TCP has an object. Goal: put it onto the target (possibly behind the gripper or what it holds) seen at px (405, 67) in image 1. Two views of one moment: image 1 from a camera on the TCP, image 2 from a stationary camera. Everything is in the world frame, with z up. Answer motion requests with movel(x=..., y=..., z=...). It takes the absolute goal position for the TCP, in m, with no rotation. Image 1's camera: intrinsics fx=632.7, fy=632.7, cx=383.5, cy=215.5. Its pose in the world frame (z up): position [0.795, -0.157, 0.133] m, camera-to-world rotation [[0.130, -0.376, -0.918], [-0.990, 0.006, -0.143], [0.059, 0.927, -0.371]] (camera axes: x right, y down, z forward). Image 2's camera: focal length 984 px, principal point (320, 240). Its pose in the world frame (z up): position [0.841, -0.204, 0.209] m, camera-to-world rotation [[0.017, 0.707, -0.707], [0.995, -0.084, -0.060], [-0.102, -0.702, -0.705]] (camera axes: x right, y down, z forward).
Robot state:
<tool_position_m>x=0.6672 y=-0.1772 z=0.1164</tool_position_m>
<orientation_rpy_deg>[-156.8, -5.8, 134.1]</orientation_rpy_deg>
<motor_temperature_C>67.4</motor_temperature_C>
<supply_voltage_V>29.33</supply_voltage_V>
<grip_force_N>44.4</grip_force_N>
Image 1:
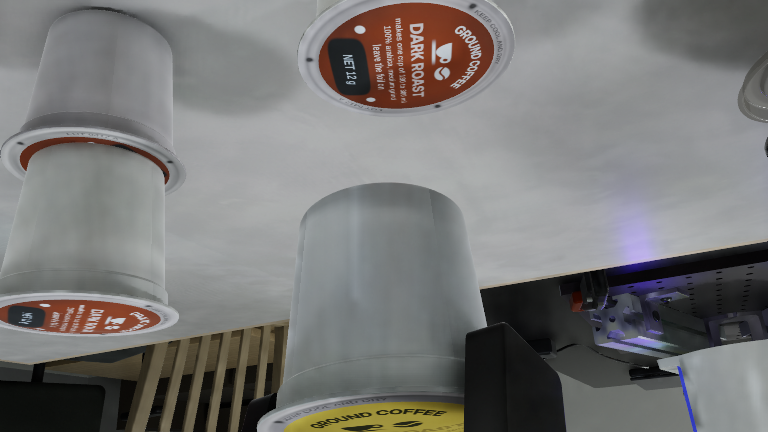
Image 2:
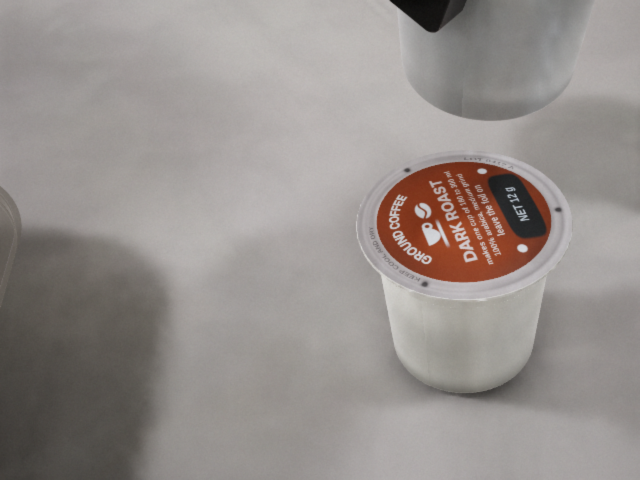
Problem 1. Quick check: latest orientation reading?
[-156.8, -5.8, 134.1]
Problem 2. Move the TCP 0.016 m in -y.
movel(x=0.6672, y=-0.1932, z=0.1164)
